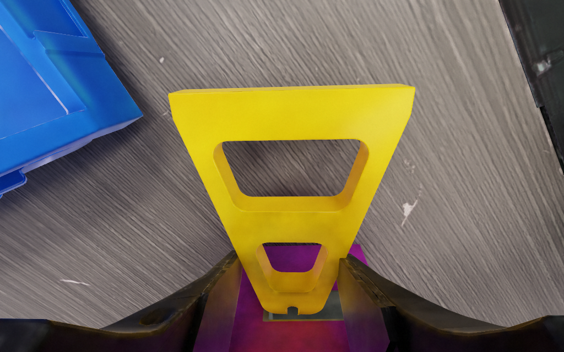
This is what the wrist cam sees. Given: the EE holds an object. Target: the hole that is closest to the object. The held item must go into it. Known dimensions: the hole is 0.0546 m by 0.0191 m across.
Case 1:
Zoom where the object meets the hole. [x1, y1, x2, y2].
[110, 20, 440, 350]
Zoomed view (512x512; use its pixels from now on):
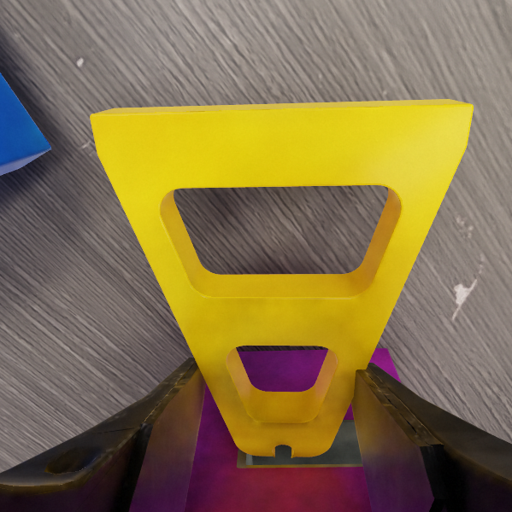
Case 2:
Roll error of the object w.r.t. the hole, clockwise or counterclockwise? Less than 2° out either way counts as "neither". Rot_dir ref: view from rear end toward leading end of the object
neither
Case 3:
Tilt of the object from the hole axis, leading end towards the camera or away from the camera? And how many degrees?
1° away
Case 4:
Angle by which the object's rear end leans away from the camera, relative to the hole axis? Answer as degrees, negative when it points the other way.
-1
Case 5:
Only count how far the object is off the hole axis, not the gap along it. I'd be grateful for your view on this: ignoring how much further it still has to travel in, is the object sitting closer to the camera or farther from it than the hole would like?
closer
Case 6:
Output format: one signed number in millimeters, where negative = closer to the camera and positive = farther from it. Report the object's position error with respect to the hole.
-1.1
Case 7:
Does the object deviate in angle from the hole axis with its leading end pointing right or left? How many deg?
1° left
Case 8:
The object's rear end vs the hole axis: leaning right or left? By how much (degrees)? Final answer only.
1° right
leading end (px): (283, 440)
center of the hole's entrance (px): (316, 442)
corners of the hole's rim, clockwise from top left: (248, 423), (380, 421), (393, 463), (245, 465)
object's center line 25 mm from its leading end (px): (282, 392)
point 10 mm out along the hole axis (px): (316, 423)
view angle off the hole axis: 40°
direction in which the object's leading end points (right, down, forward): [0.03, 0.91, 0.41]
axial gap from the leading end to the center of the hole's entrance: 0.0018 m
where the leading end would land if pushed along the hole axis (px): (283, 444)
